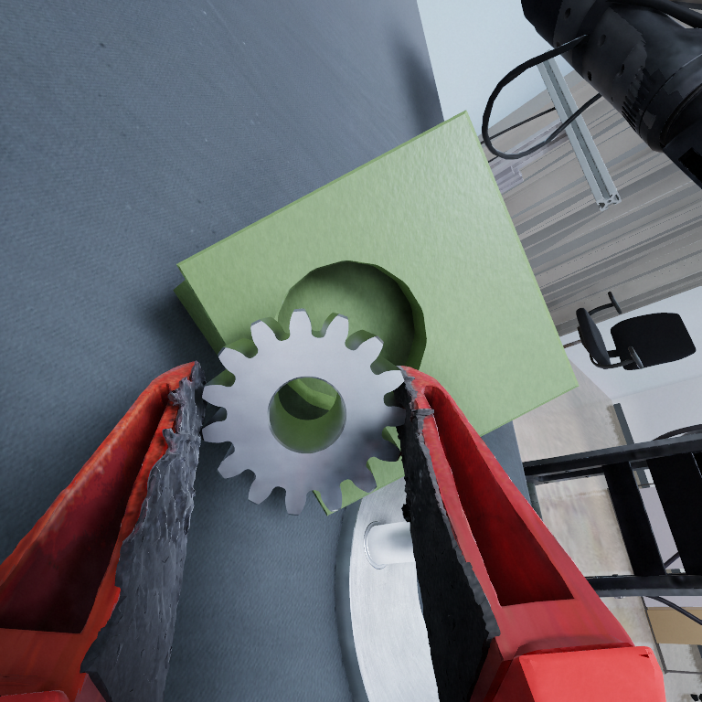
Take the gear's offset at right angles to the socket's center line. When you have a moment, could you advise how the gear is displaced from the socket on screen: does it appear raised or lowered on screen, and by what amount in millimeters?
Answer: Lowered, 11.3 mm
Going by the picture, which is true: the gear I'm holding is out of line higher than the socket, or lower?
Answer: lower
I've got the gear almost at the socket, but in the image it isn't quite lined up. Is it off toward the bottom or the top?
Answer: bottom
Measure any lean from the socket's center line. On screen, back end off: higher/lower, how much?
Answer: Higher, 6°
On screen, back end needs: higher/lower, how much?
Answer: Lower, 6°
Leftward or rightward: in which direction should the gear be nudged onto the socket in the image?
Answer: Rightward
